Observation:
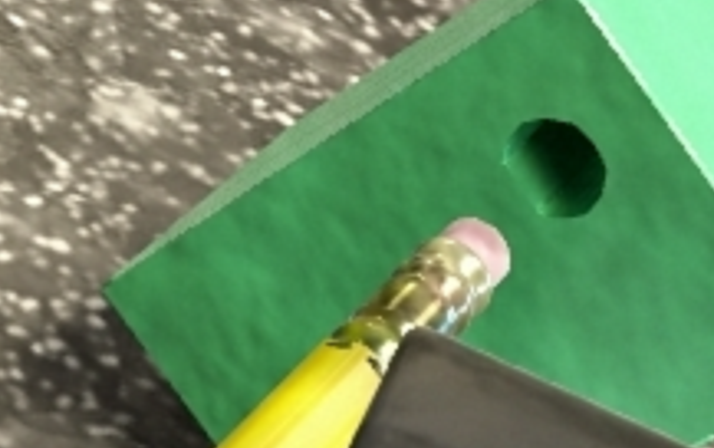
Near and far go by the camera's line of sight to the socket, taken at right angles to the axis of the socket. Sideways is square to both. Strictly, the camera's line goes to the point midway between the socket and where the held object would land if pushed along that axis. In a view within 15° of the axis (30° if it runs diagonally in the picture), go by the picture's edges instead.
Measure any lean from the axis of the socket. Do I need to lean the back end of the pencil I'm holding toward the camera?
Yes.
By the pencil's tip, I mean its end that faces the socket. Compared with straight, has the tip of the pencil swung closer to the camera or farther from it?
closer
